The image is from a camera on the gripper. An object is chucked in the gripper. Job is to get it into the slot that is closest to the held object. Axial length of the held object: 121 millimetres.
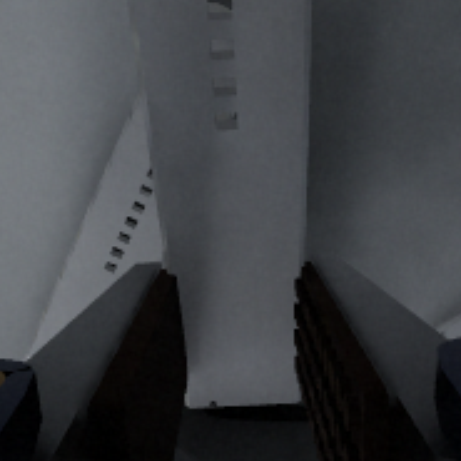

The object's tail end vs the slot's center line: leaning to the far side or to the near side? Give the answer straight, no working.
Near side

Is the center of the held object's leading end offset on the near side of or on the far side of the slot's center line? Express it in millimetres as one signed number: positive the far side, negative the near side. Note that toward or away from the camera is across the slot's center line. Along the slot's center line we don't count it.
-1

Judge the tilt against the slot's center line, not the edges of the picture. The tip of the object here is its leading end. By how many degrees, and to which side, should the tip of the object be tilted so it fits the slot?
7° to the left

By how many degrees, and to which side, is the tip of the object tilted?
7° to the right
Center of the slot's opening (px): (260, 412)
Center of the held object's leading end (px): (243, 401)
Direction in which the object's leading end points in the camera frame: [0.05, 0.76, 0.65]
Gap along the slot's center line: 3 mm
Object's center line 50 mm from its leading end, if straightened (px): (274, 132)
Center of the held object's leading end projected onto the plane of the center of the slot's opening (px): (241, 413)
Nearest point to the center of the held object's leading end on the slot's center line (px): (262, 400)
